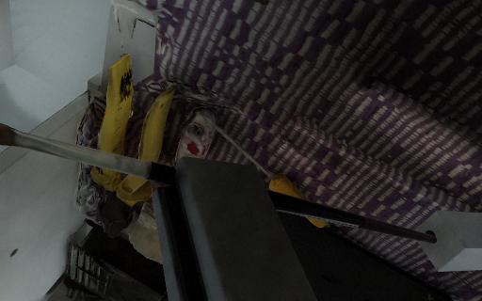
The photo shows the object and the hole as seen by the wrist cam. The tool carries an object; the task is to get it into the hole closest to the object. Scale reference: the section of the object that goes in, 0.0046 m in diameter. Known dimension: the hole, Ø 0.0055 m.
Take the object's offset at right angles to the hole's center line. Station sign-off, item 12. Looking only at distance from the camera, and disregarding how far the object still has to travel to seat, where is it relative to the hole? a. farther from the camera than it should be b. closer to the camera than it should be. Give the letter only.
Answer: b
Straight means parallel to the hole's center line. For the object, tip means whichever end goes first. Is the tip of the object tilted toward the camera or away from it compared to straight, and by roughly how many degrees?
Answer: Away from the camera, 10°
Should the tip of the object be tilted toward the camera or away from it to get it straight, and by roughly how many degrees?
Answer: Toward the camera, 10°
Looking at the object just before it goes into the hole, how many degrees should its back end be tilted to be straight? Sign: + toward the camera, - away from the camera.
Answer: -10°
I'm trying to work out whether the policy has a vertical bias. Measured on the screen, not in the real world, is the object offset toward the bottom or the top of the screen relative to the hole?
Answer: Bottom
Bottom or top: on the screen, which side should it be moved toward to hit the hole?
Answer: top
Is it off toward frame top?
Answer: No
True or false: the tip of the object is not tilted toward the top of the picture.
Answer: True
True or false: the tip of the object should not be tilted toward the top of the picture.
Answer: False
